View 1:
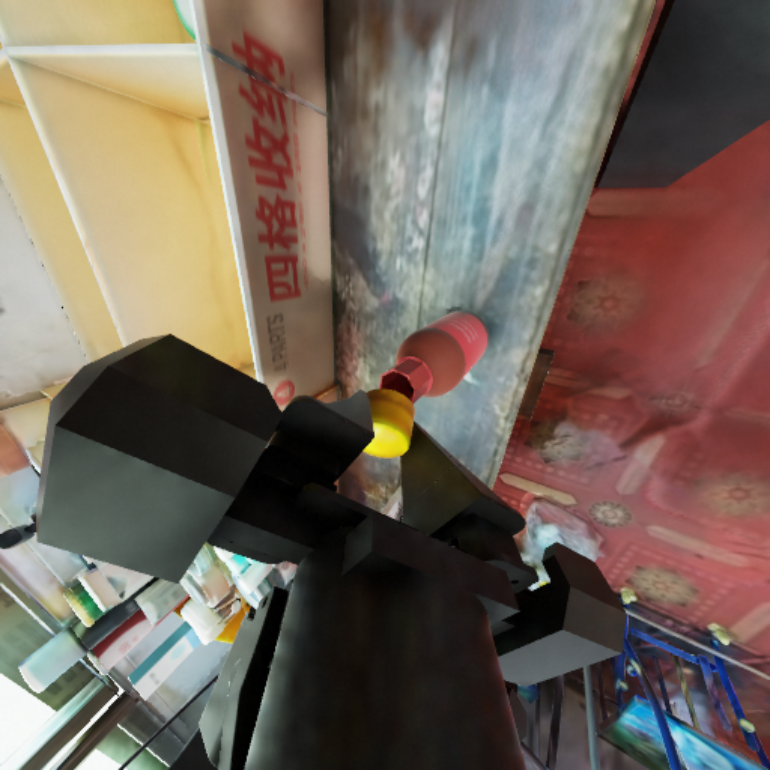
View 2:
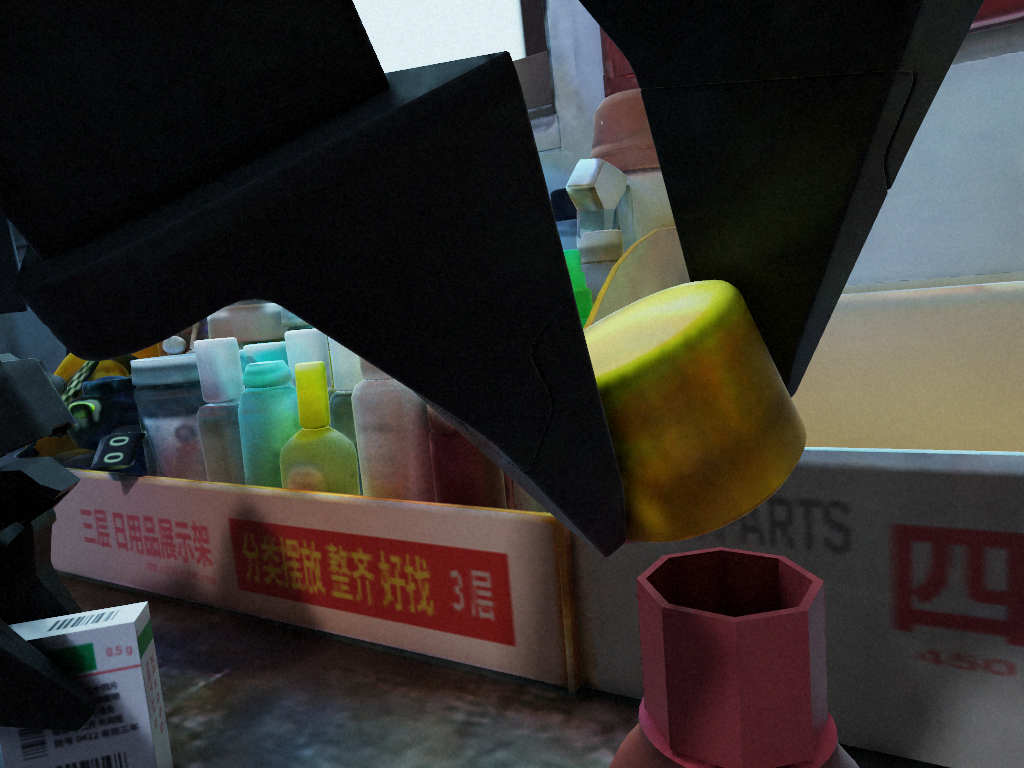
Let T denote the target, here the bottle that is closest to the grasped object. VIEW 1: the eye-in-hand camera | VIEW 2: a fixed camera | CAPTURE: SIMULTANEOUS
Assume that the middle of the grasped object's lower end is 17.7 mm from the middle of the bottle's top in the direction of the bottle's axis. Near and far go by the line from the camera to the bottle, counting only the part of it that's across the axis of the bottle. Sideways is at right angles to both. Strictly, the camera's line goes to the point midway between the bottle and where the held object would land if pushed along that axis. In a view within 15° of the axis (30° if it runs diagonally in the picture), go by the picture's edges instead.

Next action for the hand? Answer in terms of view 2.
Tilt the grasped object's back end 21.8° right and 15.6° away from the camera, pivoting on its leading end. Move the grasped object 3.4 mm right and 2.9 mm away from the camera. Then guide it straight on.
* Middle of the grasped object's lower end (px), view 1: [387, 406]
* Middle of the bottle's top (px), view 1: [396, 389]
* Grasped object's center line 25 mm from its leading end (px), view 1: [378, 440]
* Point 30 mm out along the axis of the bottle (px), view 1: [371, 409]
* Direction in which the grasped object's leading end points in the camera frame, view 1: [0.20, -0.70, 0.69]
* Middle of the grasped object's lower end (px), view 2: [699, 478]
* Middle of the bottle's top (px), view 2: [727, 579]
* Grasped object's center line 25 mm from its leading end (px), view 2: [626, 341]
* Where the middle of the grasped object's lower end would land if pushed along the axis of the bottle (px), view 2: [705, 586]
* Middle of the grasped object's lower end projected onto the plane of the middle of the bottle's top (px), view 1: [401, 394]
